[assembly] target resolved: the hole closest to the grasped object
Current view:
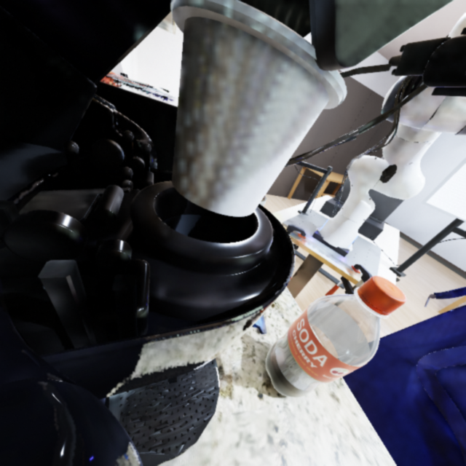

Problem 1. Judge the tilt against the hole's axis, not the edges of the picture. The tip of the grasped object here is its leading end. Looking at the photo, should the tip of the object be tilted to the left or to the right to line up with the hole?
To the right.
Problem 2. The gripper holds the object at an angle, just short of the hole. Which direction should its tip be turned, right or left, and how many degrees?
Right, 5 degrees
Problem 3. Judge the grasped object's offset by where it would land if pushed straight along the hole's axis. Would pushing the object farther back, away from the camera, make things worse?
No
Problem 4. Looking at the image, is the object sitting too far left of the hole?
No
